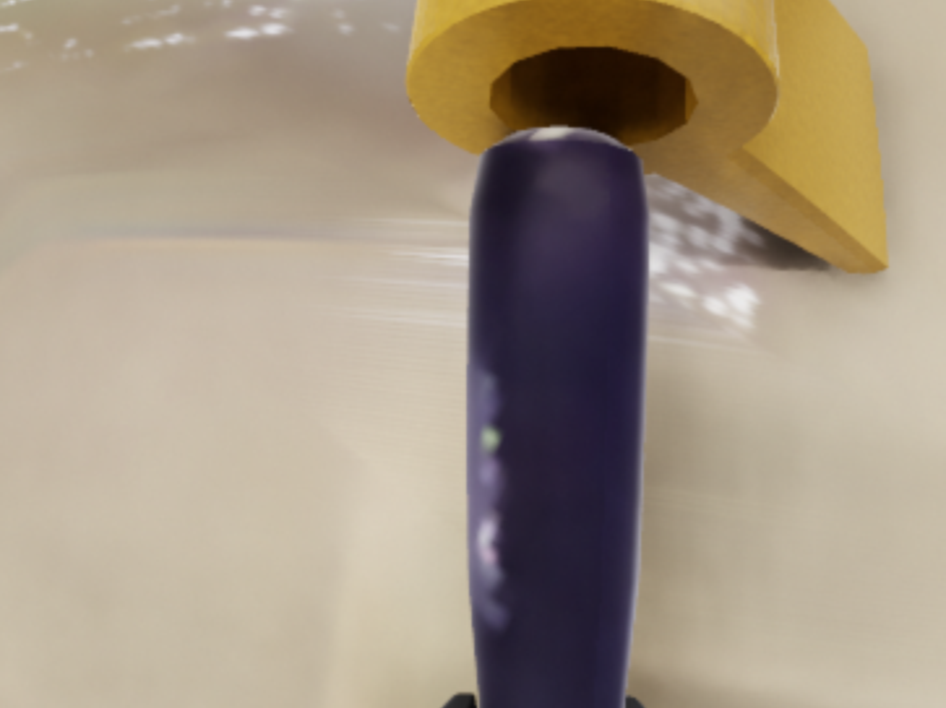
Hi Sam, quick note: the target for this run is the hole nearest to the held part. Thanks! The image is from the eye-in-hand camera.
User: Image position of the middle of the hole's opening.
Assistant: (592, 102)

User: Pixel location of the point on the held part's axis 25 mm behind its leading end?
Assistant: (555, 337)

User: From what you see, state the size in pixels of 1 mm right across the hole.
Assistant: 8.5

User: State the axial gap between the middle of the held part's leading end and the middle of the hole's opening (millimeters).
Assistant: 2.2 mm

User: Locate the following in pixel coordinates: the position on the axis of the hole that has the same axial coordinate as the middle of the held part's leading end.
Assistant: (591, 118)

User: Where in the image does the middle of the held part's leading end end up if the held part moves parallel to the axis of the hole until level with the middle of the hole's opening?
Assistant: (562, 124)

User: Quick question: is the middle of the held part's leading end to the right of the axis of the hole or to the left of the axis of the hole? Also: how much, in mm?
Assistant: left, 3.5 mm

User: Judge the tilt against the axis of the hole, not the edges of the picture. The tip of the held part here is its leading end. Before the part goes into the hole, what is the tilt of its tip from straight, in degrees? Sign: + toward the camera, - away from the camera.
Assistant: +13°

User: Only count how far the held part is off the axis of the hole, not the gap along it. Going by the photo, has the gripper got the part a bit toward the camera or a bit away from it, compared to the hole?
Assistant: A bit away from the camera, 5.9 mm.

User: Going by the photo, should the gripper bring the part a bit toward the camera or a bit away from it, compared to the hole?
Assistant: A bit toward the camera, 5.9 mm.
